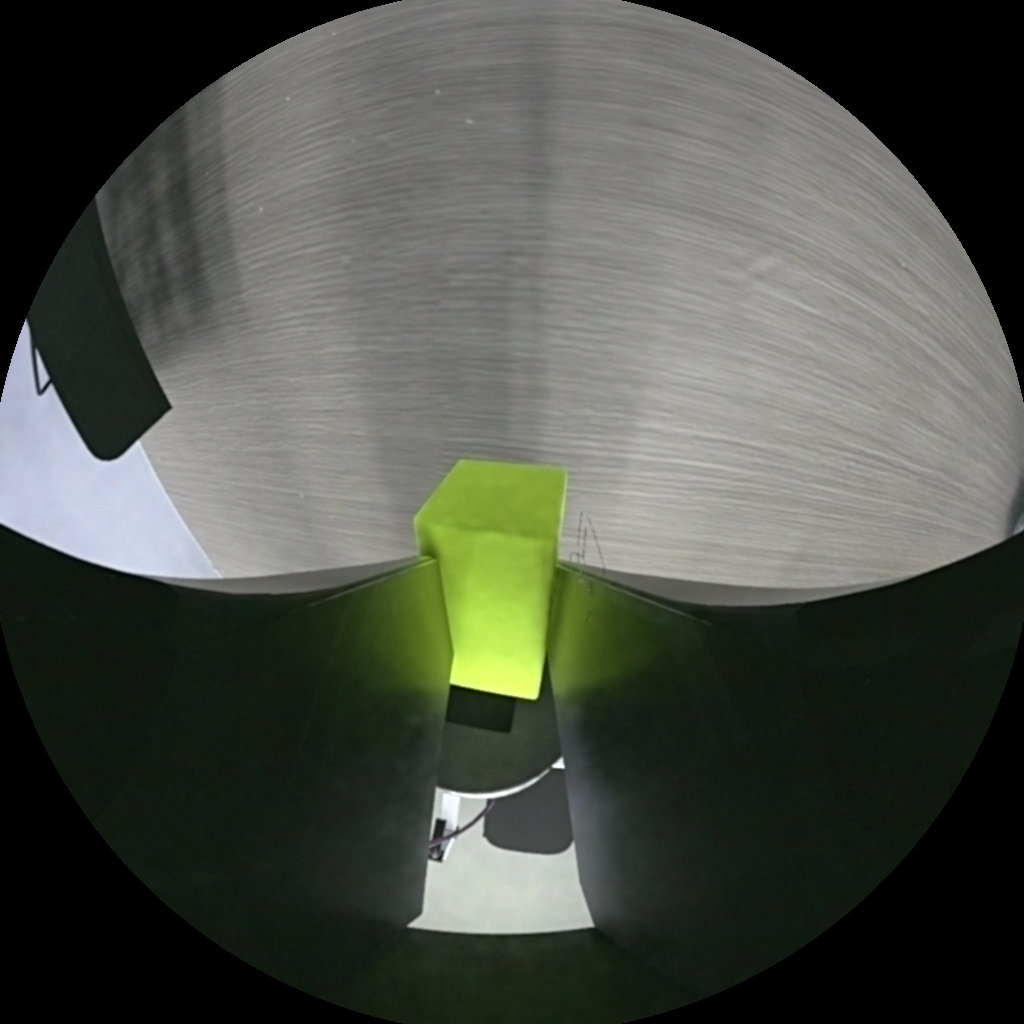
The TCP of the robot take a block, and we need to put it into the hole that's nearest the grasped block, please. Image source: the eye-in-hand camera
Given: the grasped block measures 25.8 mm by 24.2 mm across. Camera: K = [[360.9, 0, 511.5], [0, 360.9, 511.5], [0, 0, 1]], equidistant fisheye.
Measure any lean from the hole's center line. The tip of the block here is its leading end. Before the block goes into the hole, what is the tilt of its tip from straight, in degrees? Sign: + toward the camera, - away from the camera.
+11°
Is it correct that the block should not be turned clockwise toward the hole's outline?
Yes
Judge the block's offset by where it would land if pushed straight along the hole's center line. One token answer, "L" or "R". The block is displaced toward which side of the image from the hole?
R
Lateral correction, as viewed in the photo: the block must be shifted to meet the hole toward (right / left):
Left
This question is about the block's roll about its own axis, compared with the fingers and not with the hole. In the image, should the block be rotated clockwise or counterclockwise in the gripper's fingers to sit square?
counterclockwise
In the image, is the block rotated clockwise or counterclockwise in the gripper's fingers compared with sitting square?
clockwise
